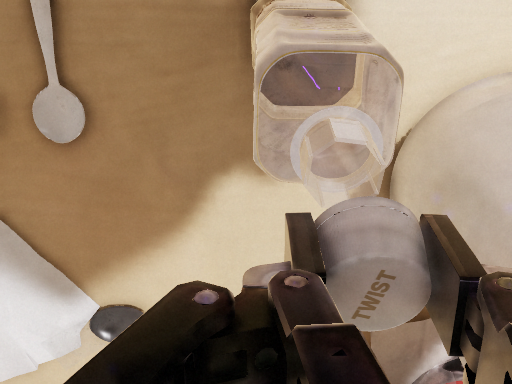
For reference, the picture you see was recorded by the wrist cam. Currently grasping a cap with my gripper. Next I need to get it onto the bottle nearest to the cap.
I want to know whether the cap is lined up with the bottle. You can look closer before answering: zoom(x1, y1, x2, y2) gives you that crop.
zoom(170, 60, 430, 320)
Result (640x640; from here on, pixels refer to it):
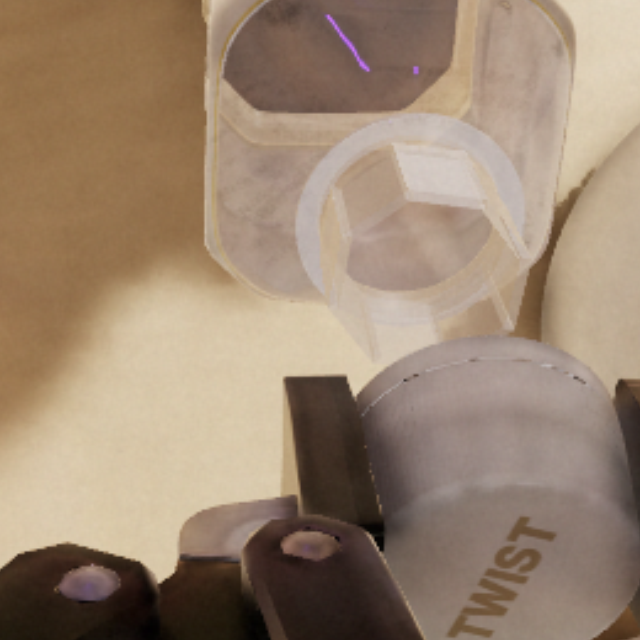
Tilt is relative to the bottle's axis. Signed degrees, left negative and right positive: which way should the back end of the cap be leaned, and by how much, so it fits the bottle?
+5°
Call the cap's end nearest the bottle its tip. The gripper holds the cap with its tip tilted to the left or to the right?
The tip is tilted to the right.
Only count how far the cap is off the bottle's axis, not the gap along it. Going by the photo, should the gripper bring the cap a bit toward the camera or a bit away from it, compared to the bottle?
A bit toward the camera, 8.3 mm.
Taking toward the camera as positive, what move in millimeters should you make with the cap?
8.3 mm
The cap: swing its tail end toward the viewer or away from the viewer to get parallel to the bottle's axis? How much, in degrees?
toward, 11°
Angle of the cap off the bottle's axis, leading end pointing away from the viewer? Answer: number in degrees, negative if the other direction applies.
-11
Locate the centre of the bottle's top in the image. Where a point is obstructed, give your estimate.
[429, 284]
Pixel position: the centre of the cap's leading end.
[476, 442]
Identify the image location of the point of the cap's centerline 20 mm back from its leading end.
[501, 572]
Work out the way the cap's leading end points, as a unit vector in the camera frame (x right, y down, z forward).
[0.01, -0.62, 0.79]
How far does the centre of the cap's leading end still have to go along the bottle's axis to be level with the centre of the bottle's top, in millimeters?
26.6 mm
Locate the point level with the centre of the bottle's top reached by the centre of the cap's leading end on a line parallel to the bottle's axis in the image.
[443, 338]
